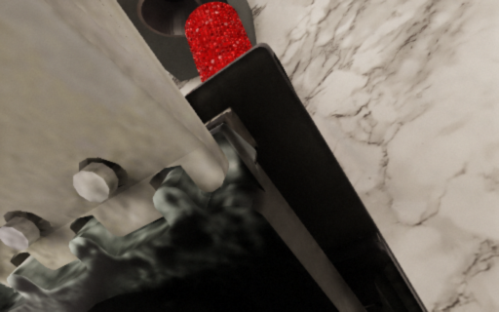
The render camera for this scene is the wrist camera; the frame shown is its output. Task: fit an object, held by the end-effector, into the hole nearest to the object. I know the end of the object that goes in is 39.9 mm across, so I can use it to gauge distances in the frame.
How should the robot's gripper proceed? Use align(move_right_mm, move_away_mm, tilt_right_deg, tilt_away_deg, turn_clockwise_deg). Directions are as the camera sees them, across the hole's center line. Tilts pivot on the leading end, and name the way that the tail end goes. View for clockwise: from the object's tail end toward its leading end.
align(-26.2, 5.3, -12, 6, 0)
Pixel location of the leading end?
(211, 23)
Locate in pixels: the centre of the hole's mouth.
(172, 15)
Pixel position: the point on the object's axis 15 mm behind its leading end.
(217, 40)
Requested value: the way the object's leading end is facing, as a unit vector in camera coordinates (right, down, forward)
[-0.34, -0.90, 0.29]
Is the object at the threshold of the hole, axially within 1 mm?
No
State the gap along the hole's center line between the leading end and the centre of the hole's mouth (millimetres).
11.9
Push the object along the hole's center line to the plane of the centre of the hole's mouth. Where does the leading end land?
(209, 9)
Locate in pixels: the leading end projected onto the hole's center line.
(173, 29)
